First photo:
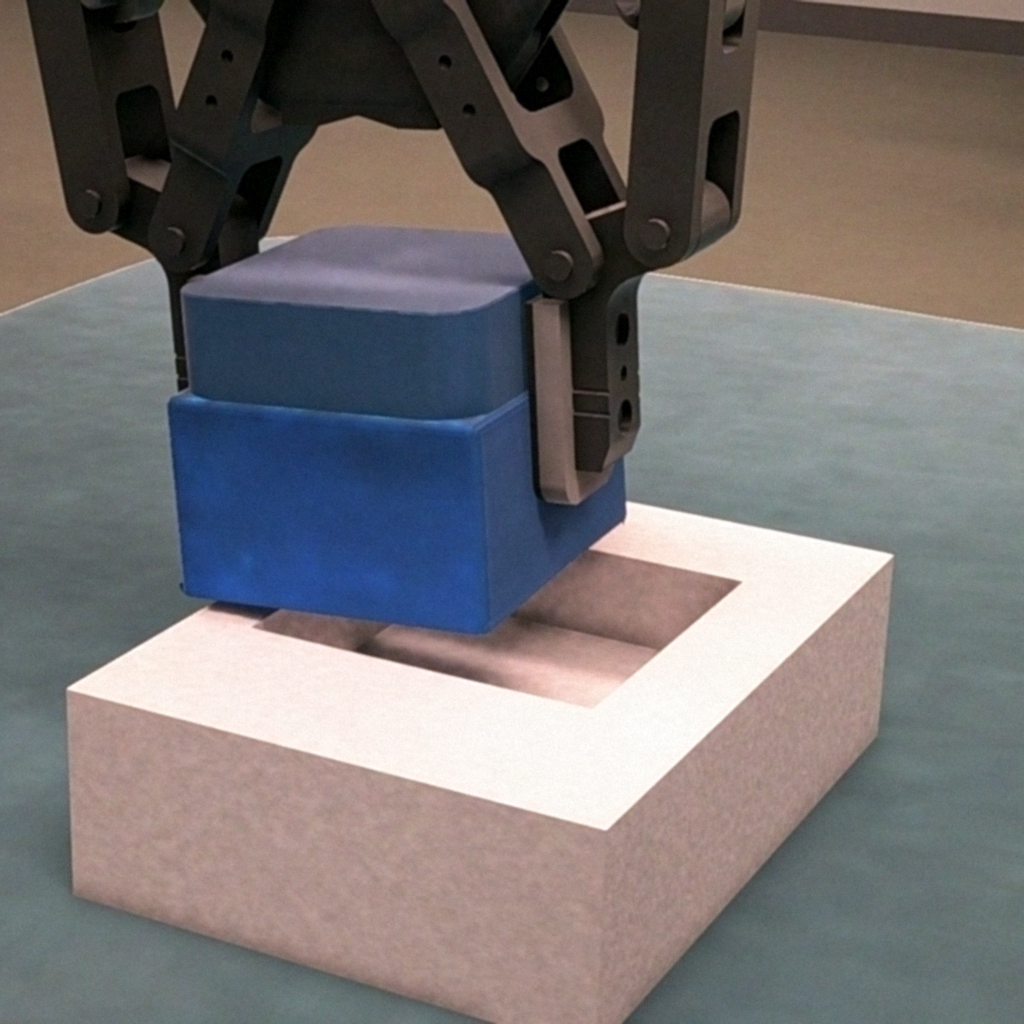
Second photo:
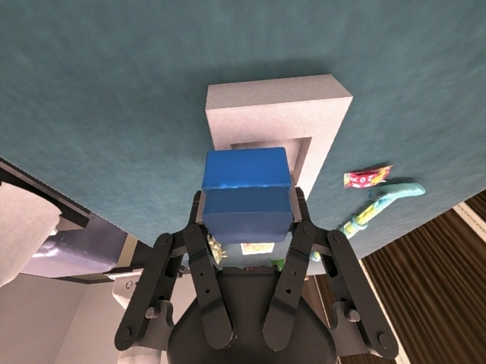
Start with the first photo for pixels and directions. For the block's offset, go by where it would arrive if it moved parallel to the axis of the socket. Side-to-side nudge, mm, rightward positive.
18.0 mm
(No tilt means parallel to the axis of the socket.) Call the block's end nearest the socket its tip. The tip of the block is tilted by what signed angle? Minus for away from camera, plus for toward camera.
+1.5°
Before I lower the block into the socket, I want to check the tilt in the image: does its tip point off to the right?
Yes
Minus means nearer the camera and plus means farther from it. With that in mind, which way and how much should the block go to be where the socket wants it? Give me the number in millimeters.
-10.0 mm
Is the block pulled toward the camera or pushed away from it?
pushed
